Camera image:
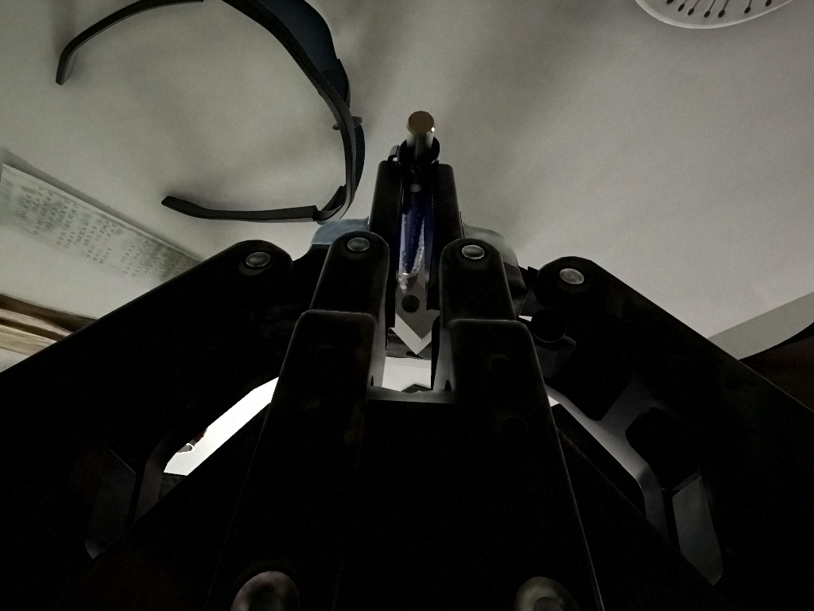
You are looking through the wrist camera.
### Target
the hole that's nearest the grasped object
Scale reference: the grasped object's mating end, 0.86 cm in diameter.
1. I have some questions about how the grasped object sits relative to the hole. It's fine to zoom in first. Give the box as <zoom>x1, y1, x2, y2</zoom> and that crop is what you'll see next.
<zoom>360, 240, 460, 340</zoom>
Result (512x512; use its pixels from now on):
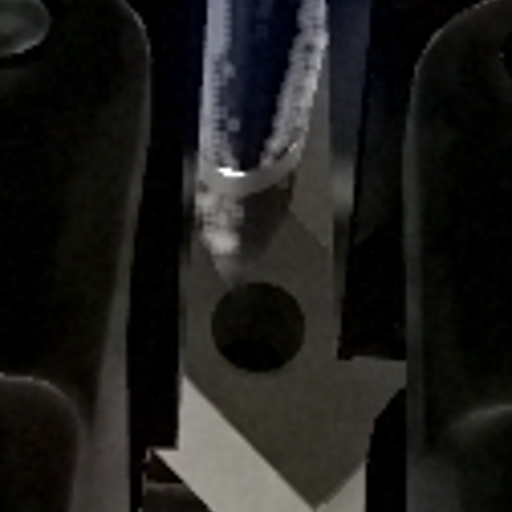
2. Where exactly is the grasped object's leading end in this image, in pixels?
(233, 278)
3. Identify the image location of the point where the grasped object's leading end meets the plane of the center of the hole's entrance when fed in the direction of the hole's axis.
(227, 323)
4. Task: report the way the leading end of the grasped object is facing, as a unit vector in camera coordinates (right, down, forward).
[-0.03, 0.24, 0.97]
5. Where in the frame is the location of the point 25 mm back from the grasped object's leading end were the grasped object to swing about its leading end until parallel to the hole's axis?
(243, 193)
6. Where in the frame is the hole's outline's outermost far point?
(264, 282)
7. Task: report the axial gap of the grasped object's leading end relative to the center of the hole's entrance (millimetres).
15.7
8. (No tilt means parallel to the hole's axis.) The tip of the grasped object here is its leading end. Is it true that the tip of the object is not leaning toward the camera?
Yes
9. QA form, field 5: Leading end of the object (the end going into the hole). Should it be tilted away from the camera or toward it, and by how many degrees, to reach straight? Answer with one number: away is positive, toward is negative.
-5°
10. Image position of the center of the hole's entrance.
(258, 326)
